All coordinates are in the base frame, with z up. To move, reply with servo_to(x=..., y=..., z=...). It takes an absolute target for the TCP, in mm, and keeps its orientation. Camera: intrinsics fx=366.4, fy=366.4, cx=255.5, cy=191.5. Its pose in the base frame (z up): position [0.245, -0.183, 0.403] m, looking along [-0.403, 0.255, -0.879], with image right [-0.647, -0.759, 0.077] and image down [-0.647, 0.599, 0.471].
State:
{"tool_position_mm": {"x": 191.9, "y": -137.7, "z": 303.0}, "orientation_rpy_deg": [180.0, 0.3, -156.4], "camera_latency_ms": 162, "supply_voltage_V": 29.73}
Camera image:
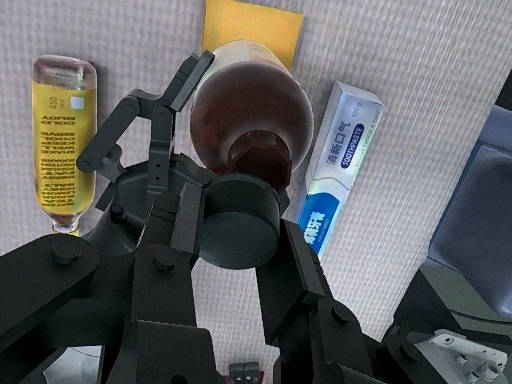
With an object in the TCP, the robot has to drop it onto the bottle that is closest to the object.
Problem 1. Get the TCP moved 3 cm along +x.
servo_to(x=221.9, y=-137.7, z=303.0)

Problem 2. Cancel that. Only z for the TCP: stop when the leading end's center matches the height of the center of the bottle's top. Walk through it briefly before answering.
Now at {"x": 191.9, "y": -137.7, "z": 303.0}
Move by {"x": 0.0, "y": 0.0, "z": -10.2}
x: 191.9 + 0.0 = 191.9
y: -137.7 + 0.0 = -137.7
z: 303.0 - 10.2 = 292.8
Final answer: servo_to(x=191.9, y=-137.7, z=292.8)
